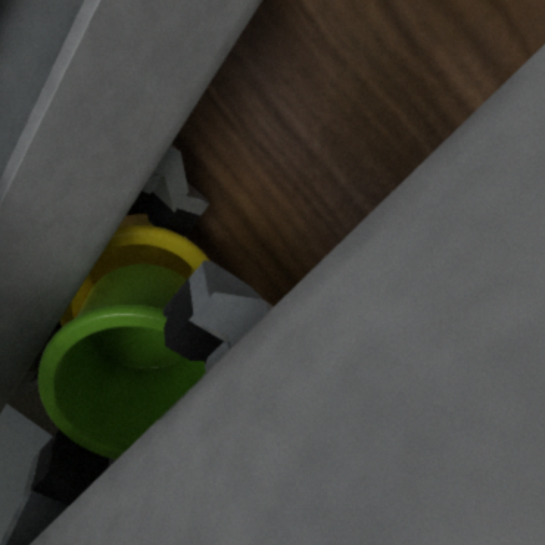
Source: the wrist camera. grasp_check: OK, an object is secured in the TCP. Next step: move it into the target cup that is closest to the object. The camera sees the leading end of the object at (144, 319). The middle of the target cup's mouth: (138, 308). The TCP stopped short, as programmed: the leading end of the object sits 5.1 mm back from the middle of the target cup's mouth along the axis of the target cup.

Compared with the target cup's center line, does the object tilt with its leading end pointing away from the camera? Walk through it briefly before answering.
If it were straight, the object would be seen about 29° from end-on
It's seen about 32° from end-on
Its tail end leans 32 - 29 = 3° away from the camera, so its leading end points towards the camera
Answer: no
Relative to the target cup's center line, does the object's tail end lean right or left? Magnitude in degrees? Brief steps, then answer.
Leading end at (144, 319)
30 mm back along its center line: (136, 378)
If it were straight, that would be at (143, 374)
The difference has a component of 6.7 px left
At about 3.75 px/mm, that's 6.7 / 3.75 = 1.8 mm
Its tail end leans asin(1.8 / 30) = 3° that way, so its leading end points right
Answer: left, 3°
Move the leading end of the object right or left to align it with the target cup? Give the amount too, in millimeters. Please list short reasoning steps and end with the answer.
Leading end at (144, 319), target cup at (138, 308)
Gap along the axis ≈ 5.1 mm
Pushed straight in, it lands at (144, 312)
Its miss has a component of 5.9 px right
Scale that way ≈ 3.03 px/mm
Offset = 5.9 / 3.03 = 1.9 mm
Answer: left, 1.9 mm
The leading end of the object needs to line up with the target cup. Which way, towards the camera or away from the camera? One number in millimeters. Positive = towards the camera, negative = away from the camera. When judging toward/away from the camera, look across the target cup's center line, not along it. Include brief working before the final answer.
Leading end at (144, 319), target cup at (138, 308)
Gap along the axis ≈ 5.1 mm
Pushed straight in, it lands at (144, 312)
Its miss has a component of 2.9 px away from the camera
Scale that way ≈ 2.67 px/mm
Offset = 2.9 / 2.67 = 1.1 mm
Answer: 1.1
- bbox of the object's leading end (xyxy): [83, 263, 206, 368]
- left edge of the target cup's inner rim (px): (71, 307)
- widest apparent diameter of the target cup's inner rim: 135 px
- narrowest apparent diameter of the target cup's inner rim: 119 px
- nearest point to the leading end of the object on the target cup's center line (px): (138, 316)
